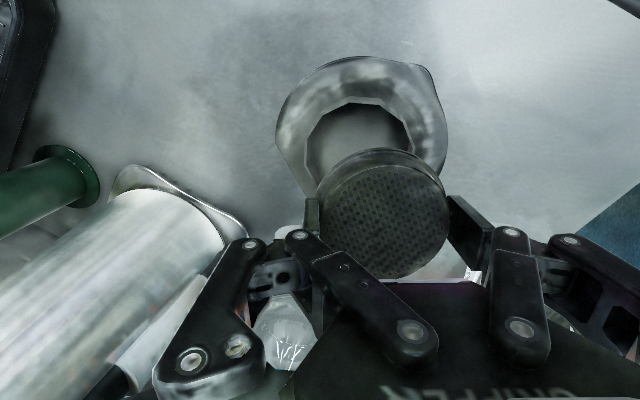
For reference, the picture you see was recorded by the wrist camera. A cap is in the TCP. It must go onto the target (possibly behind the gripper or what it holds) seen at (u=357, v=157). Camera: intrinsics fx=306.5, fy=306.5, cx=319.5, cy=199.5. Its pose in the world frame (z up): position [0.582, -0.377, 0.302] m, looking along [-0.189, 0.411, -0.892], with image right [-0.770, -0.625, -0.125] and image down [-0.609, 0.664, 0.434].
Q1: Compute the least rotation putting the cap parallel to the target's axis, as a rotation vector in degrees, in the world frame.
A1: [-7, 5, 0]
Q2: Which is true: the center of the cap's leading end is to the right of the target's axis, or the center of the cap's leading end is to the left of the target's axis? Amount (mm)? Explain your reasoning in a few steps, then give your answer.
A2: Leading end at [377, 212], target at [357, 157]
Gap along the axis ≈ 13.7 mm
Pushed straight on, it lands at [376, 201]
Its miss has a component of 17.6 px right
Scale that way ≈ 1.73 px/mm
Offset = 17.6 / 1.73 = 10.2 mm
Answer: Right, 10.2 mm
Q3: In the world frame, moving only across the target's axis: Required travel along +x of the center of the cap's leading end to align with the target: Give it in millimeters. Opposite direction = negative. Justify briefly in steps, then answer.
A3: Move right ≈ -10.2 mm, along [-0.71, -0.70, 0.00]
Move to the far side ≈ -28.6 mm, along [-0.70, 0.71, 0.00]
x: -10.2 × -0.71 + -28.6 × -0.7 = 27.3 mm
Answer: 27.3
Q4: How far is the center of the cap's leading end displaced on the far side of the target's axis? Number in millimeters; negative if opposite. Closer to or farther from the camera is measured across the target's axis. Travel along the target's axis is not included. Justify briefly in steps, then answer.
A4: Leading end at [377, 212], target at [357, 157]
Gap along the axis ≈ 13.7 mm
Pushed straight on, it lands at [376, 201]
Its miss has a component of 45.3 px to the far side
Scale that way ≈ 1.59 px/mm
Offset = 45.3 / 1.59 = 28.5 mm
Answer: 28.5
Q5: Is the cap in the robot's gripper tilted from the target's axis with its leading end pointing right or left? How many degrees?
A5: Left, 8 degrees
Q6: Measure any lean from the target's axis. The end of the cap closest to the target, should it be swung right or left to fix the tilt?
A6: It should be swung right.
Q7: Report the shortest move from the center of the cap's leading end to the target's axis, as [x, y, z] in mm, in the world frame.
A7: [27.3, -13.1, 0.0]
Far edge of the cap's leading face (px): [379, 266]
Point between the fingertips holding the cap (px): [378, 205]
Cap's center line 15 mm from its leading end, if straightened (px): [379, 225]
